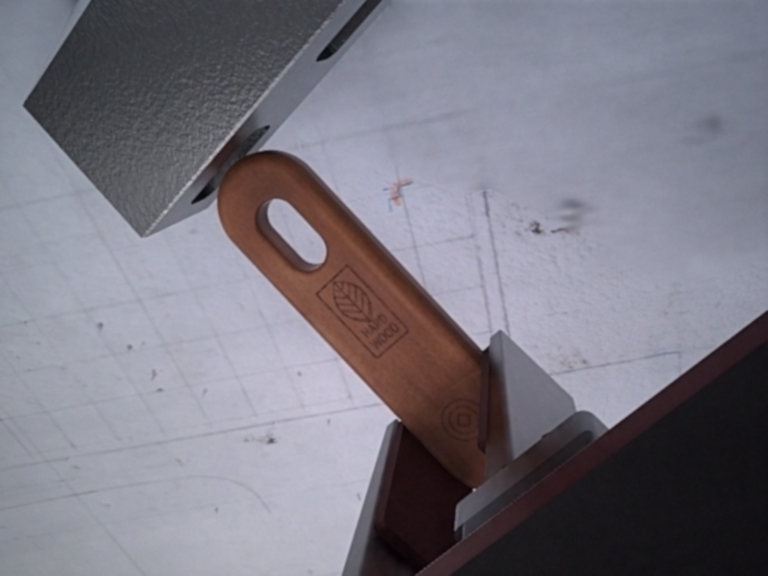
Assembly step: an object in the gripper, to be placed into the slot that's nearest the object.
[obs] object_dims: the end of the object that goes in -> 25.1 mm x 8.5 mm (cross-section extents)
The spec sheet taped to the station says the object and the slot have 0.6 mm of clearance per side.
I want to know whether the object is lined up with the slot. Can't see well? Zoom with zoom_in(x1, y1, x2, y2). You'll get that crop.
zoom_in(90, 60, 500, 470)
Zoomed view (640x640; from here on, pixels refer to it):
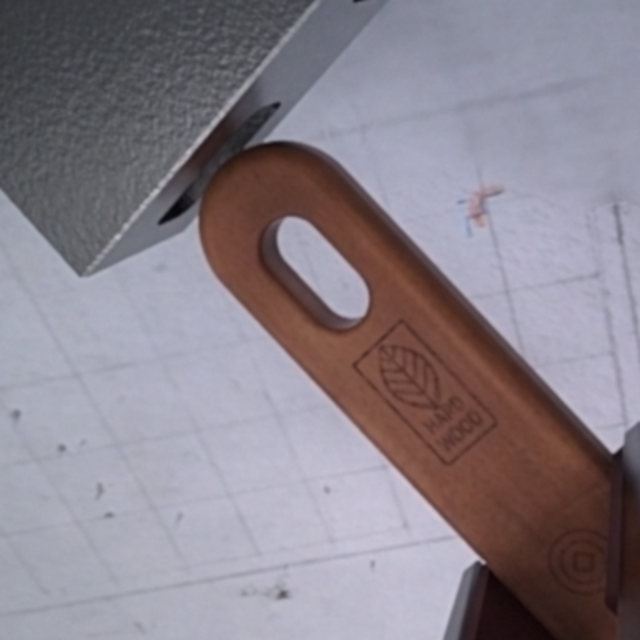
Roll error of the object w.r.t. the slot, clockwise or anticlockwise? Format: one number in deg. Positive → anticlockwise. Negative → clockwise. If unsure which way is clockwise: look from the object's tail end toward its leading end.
-9.7
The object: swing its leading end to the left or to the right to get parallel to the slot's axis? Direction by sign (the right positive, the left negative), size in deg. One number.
1.4
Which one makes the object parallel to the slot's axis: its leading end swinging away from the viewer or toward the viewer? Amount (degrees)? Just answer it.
Away, 1.5°
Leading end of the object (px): [224, 164]
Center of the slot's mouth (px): [218, 164]
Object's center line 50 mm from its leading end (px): [459, 414]
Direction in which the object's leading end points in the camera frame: [-0.68, -0.73, -0.04]
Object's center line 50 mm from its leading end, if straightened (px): [453, 420]
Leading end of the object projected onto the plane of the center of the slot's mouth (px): [223, 163]
